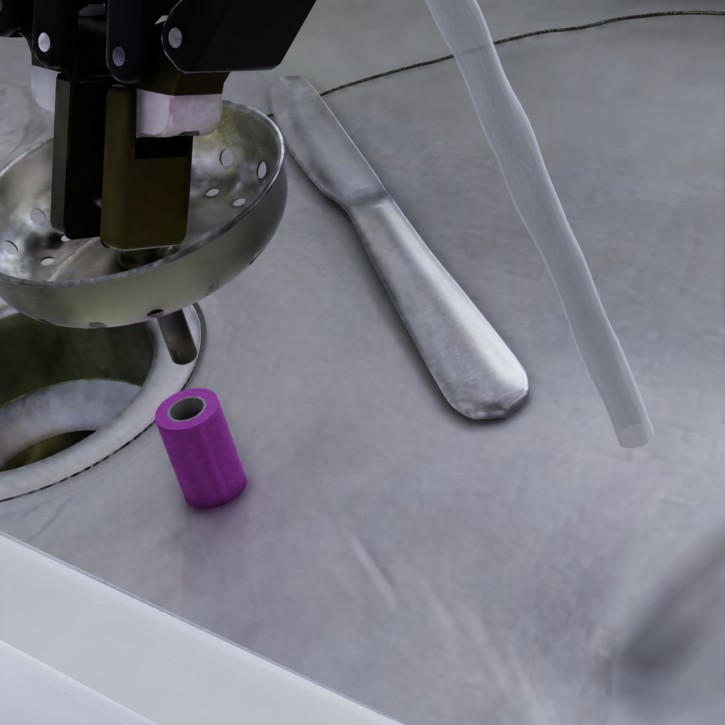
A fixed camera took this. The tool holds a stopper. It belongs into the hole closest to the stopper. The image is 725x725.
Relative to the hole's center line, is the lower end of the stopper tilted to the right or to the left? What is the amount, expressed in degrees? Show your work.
Lower end at (185, 358)
30 mm back along its center line: (150, 261)
If it were straight, that would be at (150, 261)
The difference has a component of 0.1 px to the left
At about 4.16 px/mm, that's 0.1 / 4.16 = 0.0 mm
Its upper end leans asin(0.0 / 30) = 0° that way
Final answer: 0 degrees
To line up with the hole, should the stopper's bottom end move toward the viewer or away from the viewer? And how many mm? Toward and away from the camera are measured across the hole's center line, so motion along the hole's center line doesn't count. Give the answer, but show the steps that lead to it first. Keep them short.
Lower end at (185, 358), hole at (186, 408)
Gap along the axis ≈ 13.5 mm
Pushed straight in, it lands at (201, 401)
Its miss has a component of 2.5 px away from the viewer
Scale that way ≈ 2.23 px/mm
Offset = 2.5 / 2.23 = 1.1 mm
Final answer: 1.1 mm toward
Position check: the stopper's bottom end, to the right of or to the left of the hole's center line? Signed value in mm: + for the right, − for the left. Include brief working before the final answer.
Lower end at (185, 358), hole at (186, 408)
Gap along the axis ≈ 13.5 mm
Pushed straight in, it lands at (201, 401)
Its miss has a component of 16.2 px to the right
Scale that way ≈ 3.96 px/mm
Offset = 16.2 / 3.96 = 4.1 mm
Final answer: +4.1
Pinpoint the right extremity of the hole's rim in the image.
(203, 402)
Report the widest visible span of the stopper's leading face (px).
27
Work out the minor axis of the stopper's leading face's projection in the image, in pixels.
15
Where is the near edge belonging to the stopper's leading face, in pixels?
(188, 366)
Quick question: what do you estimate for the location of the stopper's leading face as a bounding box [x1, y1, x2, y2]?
[172, 350, 198, 367]
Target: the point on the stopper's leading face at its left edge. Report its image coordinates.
(172, 363)
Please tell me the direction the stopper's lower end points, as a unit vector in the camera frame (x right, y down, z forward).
[0.24, 0.78, 0.57]
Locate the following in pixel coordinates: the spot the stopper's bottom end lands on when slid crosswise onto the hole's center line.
(171, 366)
